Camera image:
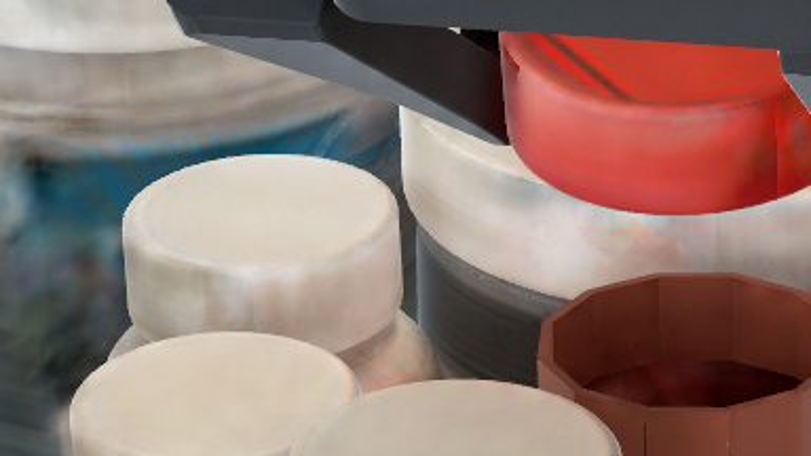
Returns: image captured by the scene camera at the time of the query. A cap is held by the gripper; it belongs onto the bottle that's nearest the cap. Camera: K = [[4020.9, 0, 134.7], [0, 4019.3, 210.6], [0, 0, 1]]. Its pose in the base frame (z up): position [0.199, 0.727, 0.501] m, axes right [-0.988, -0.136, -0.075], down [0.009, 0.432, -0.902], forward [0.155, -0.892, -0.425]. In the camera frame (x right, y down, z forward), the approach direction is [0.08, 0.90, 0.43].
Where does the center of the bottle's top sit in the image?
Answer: (691, 339)
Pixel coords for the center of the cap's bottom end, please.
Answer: (688, 120)
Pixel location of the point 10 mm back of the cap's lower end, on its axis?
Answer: (685, 53)
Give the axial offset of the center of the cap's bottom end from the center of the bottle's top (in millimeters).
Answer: 32.2 mm
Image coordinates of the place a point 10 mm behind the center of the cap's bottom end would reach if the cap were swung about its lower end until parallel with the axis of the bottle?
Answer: (687, 48)
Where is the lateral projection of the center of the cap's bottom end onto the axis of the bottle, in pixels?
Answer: (687, 118)
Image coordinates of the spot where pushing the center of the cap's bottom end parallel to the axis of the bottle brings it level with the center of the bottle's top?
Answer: (692, 342)
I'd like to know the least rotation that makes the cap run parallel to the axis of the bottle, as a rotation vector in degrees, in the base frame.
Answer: [8, -2, 0]
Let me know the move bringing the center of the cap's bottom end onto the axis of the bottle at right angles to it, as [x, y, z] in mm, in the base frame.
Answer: [0.2, -0.6, 0.0]
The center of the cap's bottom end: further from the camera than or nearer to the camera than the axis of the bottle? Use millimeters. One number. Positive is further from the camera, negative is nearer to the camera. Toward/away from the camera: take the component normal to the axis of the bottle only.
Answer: -0.6
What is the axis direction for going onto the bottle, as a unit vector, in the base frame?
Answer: [0.00, 0.00, -1.00]
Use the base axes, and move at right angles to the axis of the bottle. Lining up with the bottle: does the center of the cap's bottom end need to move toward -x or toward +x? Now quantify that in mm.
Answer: +x, 0.2 mm
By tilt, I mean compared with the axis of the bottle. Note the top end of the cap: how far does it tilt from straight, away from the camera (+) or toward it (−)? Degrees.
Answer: -8°
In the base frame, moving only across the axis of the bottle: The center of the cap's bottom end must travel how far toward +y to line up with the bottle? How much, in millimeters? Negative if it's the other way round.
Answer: -0.6
